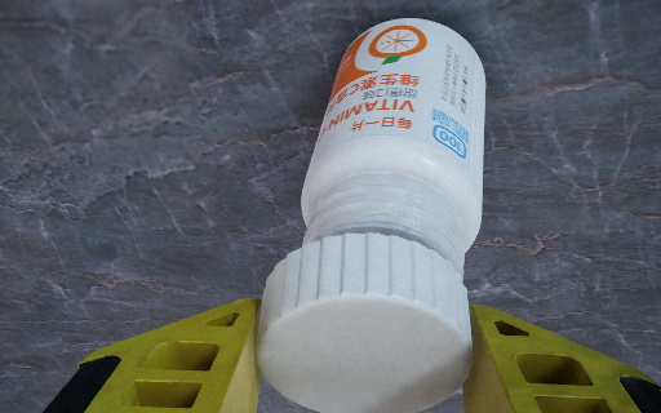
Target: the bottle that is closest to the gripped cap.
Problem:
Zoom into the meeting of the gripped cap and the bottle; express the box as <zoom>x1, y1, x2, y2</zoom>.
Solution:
<zoom>200, 63, 550, 413</zoom>
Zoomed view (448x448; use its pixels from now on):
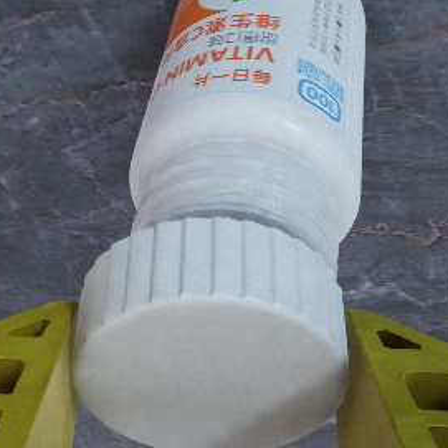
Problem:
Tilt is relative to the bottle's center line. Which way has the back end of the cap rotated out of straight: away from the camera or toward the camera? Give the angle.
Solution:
Toward the camera, 1.8°
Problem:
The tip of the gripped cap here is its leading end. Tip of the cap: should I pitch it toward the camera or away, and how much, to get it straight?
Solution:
Toward, 1.8°
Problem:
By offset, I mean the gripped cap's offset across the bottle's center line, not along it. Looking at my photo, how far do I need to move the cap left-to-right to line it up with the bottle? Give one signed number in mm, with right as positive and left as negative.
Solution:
+2.0 mm
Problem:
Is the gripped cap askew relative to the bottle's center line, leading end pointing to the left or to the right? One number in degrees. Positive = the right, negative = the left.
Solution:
-7.2
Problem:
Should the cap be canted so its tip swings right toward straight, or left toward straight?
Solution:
Right
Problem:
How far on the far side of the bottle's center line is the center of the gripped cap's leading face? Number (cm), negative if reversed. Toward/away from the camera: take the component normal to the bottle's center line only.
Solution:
-0.55
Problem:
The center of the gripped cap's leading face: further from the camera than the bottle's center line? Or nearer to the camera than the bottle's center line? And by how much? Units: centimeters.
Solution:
nearer, 0.55 cm
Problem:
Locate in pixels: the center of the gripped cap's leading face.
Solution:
[210, 308]
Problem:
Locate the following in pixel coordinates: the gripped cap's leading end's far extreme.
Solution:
[199, 382]
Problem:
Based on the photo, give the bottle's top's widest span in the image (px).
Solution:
209 px
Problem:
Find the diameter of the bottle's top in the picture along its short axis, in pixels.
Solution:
132 px
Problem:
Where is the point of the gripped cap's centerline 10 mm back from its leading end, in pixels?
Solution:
[210, 359]
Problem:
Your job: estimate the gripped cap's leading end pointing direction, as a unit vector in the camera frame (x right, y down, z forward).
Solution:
[0.05, -0.69, 0.73]
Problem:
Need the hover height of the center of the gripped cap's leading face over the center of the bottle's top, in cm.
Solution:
1.08 cm
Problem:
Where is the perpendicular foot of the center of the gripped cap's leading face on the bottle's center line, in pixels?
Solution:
[219, 330]
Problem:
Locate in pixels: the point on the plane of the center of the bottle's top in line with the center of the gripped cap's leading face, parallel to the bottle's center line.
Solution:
[219, 257]
